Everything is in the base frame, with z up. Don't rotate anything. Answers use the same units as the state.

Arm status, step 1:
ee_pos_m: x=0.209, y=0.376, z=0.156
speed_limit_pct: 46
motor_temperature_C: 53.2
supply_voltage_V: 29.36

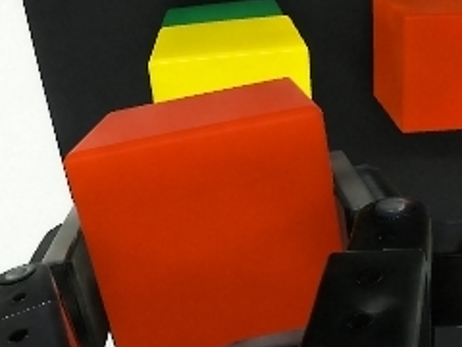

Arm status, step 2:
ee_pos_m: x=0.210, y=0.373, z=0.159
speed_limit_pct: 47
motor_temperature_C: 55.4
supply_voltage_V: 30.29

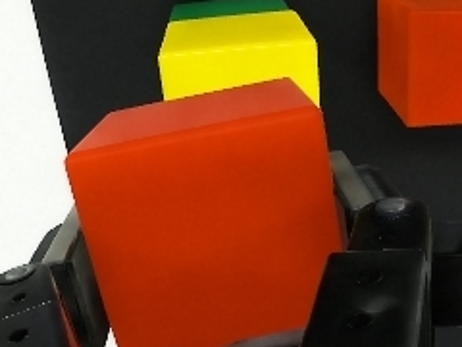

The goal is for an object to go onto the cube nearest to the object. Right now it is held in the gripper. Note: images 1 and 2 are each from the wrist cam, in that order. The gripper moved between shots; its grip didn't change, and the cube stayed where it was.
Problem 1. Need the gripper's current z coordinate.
0.159 m
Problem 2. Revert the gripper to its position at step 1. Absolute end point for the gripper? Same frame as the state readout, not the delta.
x=0.209, y=0.376, z=0.156
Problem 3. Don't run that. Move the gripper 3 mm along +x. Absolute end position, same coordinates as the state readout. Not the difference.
x=0.213, y=0.373, z=0.159
